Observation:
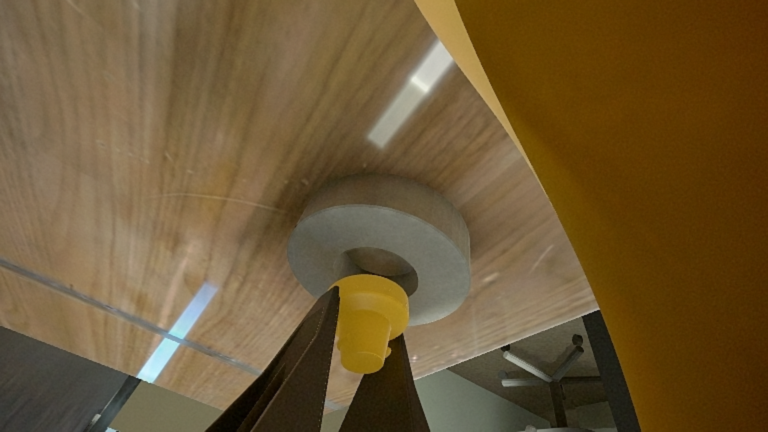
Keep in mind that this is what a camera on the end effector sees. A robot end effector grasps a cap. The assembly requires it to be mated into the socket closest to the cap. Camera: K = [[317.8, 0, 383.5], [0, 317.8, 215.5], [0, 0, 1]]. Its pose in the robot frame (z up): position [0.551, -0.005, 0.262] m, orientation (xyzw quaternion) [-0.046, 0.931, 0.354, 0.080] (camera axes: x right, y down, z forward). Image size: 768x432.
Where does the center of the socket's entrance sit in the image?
[375, 277]

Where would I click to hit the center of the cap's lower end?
[366, 302]

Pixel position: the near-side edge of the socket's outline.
[382, 249]

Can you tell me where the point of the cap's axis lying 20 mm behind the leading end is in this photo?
[363, 340]

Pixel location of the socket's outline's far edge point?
[369, 300]

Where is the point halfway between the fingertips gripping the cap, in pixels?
[363, 314]

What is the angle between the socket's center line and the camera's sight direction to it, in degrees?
53

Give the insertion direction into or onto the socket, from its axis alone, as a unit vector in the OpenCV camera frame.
[0.18, -0.65, 0.74]

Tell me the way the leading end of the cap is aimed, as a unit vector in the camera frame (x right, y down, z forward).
[0.02, -0.60, 0.80]

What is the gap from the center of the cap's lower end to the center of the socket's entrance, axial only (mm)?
11.4

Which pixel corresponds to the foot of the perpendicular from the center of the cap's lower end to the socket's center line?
[370, 296]

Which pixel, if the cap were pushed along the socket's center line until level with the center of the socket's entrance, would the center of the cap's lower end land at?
[371, 283]

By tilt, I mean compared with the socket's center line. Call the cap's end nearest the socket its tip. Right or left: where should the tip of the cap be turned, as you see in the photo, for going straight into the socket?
right

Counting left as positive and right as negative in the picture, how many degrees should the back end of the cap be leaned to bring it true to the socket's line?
8°

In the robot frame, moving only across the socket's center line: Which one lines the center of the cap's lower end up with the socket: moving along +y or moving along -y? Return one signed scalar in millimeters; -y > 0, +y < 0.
6.1

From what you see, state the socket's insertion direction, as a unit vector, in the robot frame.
[0.00, 0.00, -1.00]

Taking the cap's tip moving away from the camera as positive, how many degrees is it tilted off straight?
6°

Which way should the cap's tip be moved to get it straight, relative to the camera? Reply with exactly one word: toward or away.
toward

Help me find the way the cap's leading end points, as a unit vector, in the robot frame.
[0.16, 0.09, -0.98]

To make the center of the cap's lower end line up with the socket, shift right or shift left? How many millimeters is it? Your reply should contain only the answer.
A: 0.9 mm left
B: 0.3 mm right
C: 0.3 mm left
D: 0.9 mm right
D

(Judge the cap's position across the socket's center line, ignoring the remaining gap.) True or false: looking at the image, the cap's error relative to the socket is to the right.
False

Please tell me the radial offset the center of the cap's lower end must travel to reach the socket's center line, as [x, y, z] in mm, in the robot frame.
[-1.8, -6.1, 0.0]

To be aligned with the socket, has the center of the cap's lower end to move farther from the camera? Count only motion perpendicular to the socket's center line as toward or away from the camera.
No

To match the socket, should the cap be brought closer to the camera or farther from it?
Closer

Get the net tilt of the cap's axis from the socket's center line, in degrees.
10
